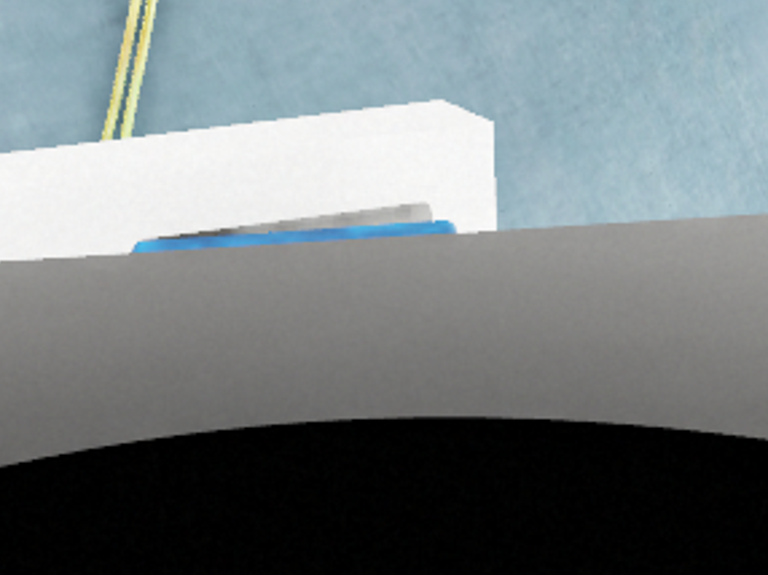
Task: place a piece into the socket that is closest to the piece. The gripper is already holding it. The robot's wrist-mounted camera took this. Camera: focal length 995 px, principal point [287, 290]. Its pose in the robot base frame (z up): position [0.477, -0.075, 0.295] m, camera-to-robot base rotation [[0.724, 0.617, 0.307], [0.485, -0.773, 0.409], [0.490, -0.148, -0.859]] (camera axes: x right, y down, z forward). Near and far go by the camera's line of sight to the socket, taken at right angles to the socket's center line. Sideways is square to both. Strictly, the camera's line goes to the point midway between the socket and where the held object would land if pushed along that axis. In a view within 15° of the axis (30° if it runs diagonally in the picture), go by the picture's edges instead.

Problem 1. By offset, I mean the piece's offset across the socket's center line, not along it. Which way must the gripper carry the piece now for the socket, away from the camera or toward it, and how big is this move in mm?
Away from the camera, 3.3 mm.
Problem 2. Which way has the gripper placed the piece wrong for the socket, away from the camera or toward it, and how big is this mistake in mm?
Toward the camera, 3.3 mm.
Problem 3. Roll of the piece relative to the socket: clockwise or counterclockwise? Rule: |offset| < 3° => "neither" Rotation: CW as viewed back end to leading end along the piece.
neither
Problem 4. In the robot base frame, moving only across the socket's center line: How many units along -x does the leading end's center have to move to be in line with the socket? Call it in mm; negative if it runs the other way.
-2.8
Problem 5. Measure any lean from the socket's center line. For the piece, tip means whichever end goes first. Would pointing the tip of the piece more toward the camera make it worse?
Yes
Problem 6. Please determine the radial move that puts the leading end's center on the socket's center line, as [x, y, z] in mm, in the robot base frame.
[2.8, -1.5, -1.0]
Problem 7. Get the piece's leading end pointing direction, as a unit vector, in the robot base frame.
[-0.03, 0.74, -0.68]
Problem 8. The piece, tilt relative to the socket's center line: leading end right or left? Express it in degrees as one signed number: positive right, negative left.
12
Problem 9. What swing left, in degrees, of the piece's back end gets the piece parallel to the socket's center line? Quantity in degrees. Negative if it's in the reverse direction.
-12
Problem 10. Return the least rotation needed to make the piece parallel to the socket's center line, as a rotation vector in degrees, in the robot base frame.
[-14, -1, -1]
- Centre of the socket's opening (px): [298, 359]
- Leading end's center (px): [304, 367]
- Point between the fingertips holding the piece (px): [306, 429]
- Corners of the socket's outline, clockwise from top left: [133, 240], [431, 200], [445, 464], [174, 508]
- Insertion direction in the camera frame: [-0.14, -0.30, 0.94]
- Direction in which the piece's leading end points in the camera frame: [0.00, -0.49, 0.87]
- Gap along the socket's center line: 12.4 mm
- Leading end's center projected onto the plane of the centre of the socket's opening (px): [295, 345]
